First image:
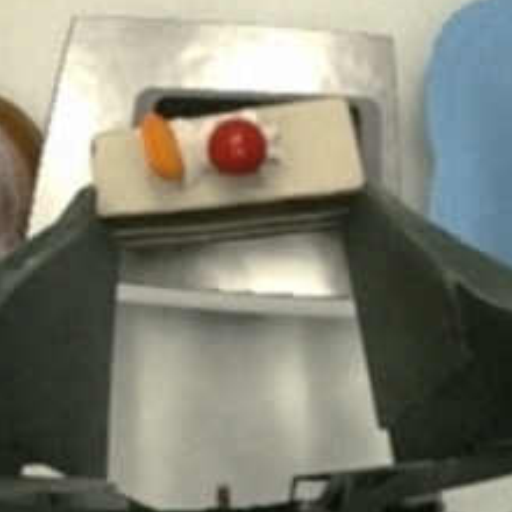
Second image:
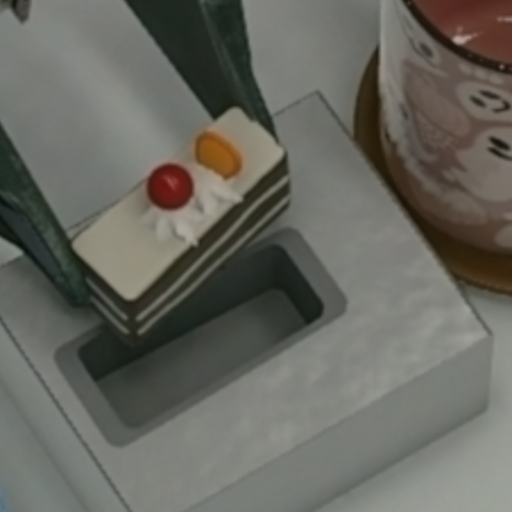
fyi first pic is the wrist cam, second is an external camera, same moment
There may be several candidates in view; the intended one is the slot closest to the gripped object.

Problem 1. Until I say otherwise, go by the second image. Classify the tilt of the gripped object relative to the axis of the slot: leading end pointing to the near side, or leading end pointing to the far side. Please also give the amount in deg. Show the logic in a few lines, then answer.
If it were straight, the gripped object would be seen about 26° from end-on
It's seen about 24° from end-on
Its top leans 26 - 24 = 2° to the near side, so its leading end points to the far side
Answer: Far side, 2 deg

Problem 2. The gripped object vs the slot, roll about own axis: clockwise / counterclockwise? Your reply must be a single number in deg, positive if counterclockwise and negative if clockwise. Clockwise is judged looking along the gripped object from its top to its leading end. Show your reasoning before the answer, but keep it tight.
Across its leading end, its midline runs from (102,321) to (264,179)
Matched to the slot, that would run from (87,304) to (278,195)
So it's rolled about 12° counterclockwise
Answer: +12

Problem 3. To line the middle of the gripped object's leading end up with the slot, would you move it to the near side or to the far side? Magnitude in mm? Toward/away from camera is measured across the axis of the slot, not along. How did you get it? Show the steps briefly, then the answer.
The second image: leading end at (183,249), slot at (202,333)
The first image: leading end at (225,201), slot at (256,140)
Let g be the gap along the axis, d the offset away from the second image's camera, and s the offset to the right in the second image
s ≈ -4.5 mm
In the second image it looks 24.2 mm out along the axis: 0.42 g + 0.91 d = 24.2
In the first image it looks -18.8 mm out along the axis: 0.39 g - 0.81 d + 0.44 s = -18.8
Solving: g = 6.2 mm, d = 23.7 mm
Answer: Near side, 23.7 mm
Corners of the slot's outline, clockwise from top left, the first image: (156,90), (361,105), (362,192), (143,177)
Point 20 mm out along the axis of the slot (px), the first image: (258,113)
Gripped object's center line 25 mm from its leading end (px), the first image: (225,171)
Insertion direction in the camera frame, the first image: [-0.03, 0.39, 0.92]
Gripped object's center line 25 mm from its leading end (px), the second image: (182,213)
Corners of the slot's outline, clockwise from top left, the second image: (71,350), (275,235), (333,316), (128,433)
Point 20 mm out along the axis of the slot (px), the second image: (201,303)
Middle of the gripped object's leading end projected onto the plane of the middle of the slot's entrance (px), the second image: (184,258)
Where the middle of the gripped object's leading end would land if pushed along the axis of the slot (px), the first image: (225,207)
